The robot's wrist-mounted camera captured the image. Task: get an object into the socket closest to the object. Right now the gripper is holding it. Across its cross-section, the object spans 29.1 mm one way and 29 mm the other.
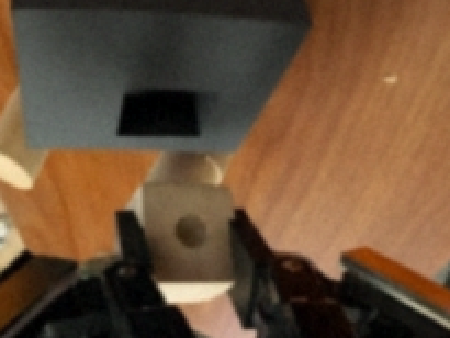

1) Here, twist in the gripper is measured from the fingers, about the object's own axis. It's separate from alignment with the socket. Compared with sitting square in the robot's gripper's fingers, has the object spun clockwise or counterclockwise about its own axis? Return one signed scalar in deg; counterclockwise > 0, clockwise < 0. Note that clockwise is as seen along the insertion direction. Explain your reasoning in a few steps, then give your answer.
Across its leading end, its midline runs from (129, 198) to (214, 202)
Square in the fingers, that would run from (128, 201) to (216, 200)
So it's rolled about 9° clockwise
Answer: -9
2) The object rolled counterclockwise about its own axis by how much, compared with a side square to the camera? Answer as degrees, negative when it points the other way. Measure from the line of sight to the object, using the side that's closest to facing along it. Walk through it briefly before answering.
Across its leading end, its midline runs from (129, 198) to (214, 202)
Square to the camera, that would run from (128, 204) to (218, 197)
So it's rolled about 19° clockwise
Answer: -19
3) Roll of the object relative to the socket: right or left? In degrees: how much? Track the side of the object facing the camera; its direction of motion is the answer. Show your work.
Across its leading end, its midline runs from (129, 198) to (214, 202)
Matched to the socket, that would run from (128, 200) to (216, 201)
So it's rolled about 6° right
Answer: Right, 6°
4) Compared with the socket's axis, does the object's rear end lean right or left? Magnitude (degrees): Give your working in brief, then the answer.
Leading end at (173, 200)
30 mm back along its center line: (179, 292)
If it were straight, that would be at (178, 292)
The difference has a component of 0.8 px right
At about 3.28 px/mm, that's 0.8 / 3.28 = 0.2 mm
Its rear end leans asin(0.2 / 30) = 0° that way
Answer: 0°
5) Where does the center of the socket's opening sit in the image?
(165, 115)
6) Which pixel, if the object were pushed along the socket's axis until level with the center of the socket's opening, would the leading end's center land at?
(166, 116)
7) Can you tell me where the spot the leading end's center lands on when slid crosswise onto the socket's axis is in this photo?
(172, 200)
